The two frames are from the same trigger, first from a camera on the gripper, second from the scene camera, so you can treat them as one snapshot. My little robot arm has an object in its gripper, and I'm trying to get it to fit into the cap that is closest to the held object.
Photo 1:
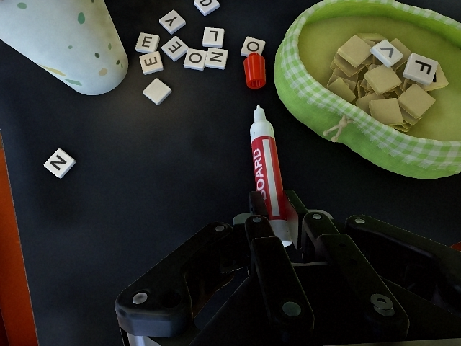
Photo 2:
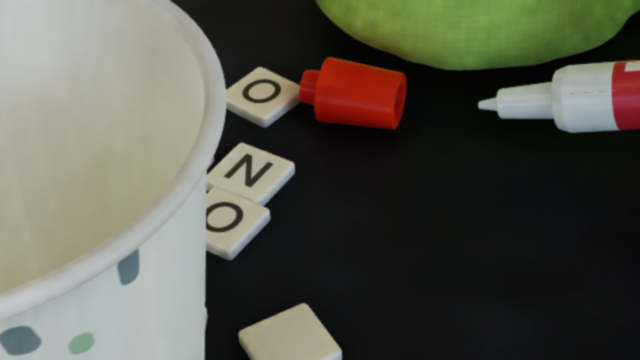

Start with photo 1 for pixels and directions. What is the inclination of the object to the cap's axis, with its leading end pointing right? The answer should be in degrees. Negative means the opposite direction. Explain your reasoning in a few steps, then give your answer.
Leading end at (258, 105)
50 mm back along its center line: (265, 156)
If it were straight, that would be at (263, 163)
The difference has a component of 2.1 px right
At about 1.33 px/mm, that's 2.1 / 1.33 = 1.6 mm
Its tail end leans asin(1.6 / 50) = 2° that way, so its leading end points left
So: -2
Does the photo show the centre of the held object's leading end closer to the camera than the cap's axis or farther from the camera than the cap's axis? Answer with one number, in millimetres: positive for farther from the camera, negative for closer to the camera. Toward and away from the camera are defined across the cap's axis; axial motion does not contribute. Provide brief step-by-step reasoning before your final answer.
Photo 1: leading end at (258, 105), cap at (256, 83)
Photo 2: leading end at (478, 105), cap at (399, 101)
Let g be the gap along the axis, d the offset away from photo 1's camera, and s the offset to the right in photo 1
s ≈ 0.0 mm
In photo 1 it looks 17.3 mm out along the axis: 0.85 g + 0.53 d = 17.3
In photo 2 it looks -2.4 mm across the axis (down is positive): 0.69 d - 0.72 s = -2.4
Solving: g = 22.5 mm, d = -3.5 mm
So: -3.5
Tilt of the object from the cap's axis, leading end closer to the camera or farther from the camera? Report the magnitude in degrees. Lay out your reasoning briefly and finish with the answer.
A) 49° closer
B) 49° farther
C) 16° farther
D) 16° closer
If it were straight, the object would be seen about 62° from end-on
It's seen about 46° from end-on
Its tail end leans 62 - 46 = 16° closer to the camera, so its leading end points farther from the camera
So: C
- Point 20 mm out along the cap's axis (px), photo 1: (258, 104)
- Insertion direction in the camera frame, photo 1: [-0.06, -0.97, 0.23]
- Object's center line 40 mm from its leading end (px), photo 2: (626, 95)
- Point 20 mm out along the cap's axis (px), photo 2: (469, 112)
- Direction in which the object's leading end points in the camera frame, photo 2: [-0.90, 0.04, 0.43]
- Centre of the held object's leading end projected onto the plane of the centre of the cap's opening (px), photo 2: (398, 92)
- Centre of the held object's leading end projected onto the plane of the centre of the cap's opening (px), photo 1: (256, 81)
